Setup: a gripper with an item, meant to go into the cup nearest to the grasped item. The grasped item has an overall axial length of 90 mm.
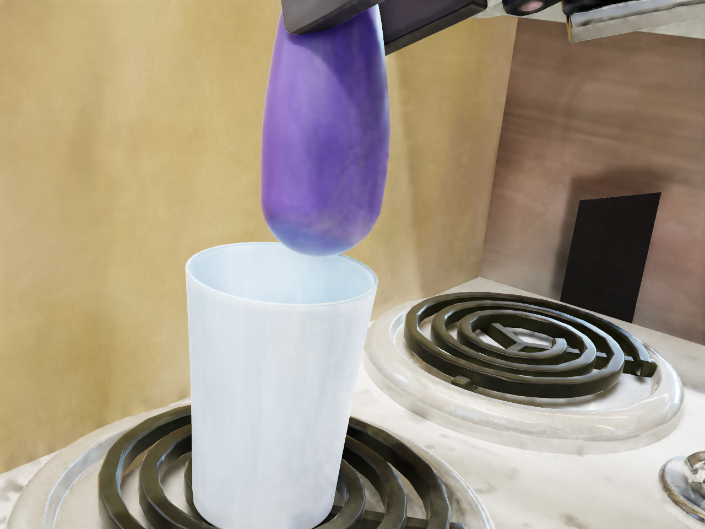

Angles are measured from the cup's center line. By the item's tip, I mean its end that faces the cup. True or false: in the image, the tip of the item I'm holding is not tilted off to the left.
True
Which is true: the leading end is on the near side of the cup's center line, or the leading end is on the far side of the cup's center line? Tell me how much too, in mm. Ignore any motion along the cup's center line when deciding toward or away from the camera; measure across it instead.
near side, 2 mm
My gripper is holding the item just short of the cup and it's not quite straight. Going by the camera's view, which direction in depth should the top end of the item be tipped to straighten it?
Toward the camera
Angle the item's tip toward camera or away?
away
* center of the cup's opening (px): (283, 270)
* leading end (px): (318, 257)
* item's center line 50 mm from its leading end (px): (325, 52)
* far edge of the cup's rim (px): (287, 244)
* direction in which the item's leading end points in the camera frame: [-0.04, 0.99, 0.11]
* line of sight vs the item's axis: 84°
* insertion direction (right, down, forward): [-0.11, 0.95, 0.30]
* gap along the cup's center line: 5 mm
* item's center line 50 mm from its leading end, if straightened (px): (338, 51)
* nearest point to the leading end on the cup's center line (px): (284, 251)
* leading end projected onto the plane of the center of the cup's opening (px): (316, 276)
